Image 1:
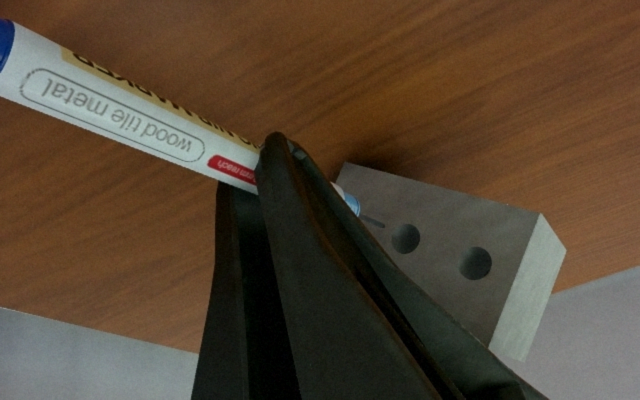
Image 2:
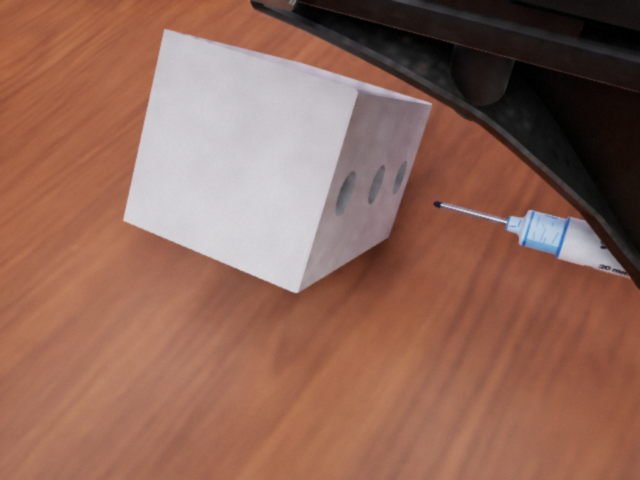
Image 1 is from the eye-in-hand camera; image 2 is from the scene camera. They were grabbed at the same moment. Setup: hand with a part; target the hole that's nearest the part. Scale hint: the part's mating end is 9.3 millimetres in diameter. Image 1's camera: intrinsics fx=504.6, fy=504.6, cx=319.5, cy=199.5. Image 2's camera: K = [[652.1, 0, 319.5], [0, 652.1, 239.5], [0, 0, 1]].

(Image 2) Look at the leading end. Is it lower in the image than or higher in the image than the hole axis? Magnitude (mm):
0.5 mm higher
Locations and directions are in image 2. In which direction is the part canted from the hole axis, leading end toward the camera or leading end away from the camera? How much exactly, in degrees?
1 degree away
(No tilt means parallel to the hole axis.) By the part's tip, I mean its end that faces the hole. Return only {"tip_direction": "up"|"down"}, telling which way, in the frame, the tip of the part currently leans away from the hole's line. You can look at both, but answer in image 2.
{"tip_direction": "down"}
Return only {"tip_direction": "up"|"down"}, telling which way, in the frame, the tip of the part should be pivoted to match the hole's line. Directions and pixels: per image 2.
{"tip_direction": "up"}
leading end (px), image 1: (384, 226)
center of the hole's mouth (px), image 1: (405, 238)
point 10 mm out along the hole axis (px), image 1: (393, 231)
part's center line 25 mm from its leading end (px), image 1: (344, 209)
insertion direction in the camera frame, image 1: [0.55, 0.33, 0.77]
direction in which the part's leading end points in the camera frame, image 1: [0.57, 0.25, 0.78]
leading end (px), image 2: (433, 203)
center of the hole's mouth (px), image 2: (376, 184)
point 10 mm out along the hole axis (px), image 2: (411, 197)
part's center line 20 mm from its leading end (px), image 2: (510, 223)
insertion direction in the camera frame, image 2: [-0.89, -0.35, 0.28]
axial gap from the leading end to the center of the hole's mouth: 16.0 mm
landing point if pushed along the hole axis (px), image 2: (377, 183)
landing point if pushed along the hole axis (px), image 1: (404, 239)
